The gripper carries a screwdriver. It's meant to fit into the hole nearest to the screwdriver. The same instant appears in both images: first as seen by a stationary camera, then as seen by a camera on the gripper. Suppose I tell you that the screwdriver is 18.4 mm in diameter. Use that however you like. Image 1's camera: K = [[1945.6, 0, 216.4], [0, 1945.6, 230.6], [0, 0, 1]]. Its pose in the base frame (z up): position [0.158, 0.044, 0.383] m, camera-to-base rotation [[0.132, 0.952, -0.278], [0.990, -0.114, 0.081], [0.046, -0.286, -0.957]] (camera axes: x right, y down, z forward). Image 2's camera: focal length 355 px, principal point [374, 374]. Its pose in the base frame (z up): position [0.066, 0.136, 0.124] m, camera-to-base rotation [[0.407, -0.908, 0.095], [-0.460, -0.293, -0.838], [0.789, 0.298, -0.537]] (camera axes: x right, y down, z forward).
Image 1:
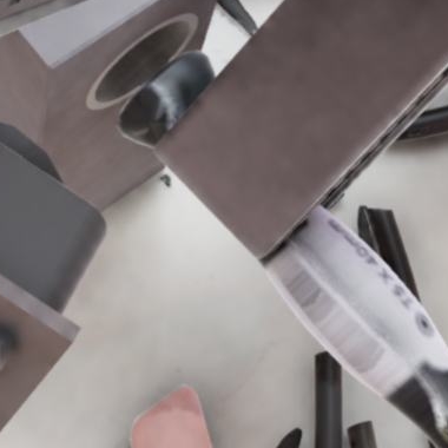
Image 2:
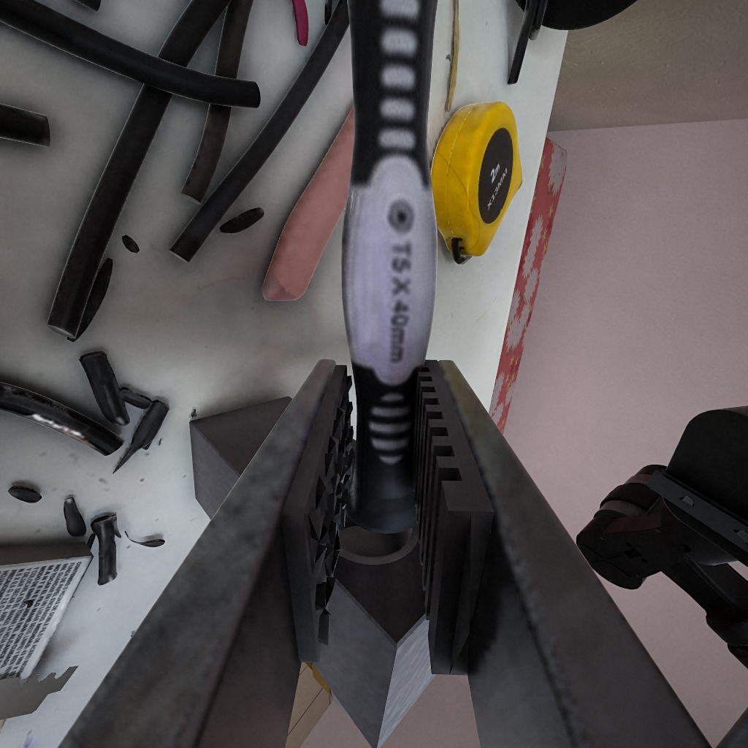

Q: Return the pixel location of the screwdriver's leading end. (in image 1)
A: [153, 83]
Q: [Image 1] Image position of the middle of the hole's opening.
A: [142, 62]
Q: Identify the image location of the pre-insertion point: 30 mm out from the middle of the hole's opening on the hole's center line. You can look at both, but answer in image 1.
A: [260, 202]
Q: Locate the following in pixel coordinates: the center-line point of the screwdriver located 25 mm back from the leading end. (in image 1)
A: [259, 198]
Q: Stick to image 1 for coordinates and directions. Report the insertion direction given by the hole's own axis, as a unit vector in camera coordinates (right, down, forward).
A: [-0.62, -0.76, 0.20]
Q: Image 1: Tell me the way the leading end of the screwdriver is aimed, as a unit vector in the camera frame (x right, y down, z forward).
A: [-0.67, -0.73, 0.10]
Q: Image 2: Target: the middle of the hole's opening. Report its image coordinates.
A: [368, 520]
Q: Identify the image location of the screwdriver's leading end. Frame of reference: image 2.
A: [385, 506]
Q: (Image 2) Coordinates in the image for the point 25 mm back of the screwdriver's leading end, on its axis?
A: [387, 401]
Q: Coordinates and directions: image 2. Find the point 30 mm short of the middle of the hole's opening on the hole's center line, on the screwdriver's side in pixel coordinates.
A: [385, 397]
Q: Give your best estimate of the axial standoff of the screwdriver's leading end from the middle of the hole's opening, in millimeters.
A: 5
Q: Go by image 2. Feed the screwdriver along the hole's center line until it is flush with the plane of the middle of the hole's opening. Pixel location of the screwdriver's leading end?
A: [383, 523]
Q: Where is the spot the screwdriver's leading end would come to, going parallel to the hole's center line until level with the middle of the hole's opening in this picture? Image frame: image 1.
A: [135, 61]
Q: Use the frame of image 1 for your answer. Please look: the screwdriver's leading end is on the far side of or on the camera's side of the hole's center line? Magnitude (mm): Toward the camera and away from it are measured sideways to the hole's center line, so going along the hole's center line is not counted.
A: 3 mm to the camera's side
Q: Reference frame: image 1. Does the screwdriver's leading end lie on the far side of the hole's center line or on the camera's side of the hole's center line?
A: Camera's side
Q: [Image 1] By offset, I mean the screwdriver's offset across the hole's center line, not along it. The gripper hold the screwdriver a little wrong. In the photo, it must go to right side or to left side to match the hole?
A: Right side
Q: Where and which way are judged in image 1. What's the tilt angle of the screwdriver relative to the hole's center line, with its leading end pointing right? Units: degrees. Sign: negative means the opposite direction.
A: -3
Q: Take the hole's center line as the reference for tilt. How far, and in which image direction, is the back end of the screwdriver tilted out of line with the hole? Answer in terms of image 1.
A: 3° to the right
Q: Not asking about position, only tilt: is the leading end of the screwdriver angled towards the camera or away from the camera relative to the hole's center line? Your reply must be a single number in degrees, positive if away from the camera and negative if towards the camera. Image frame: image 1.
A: -6
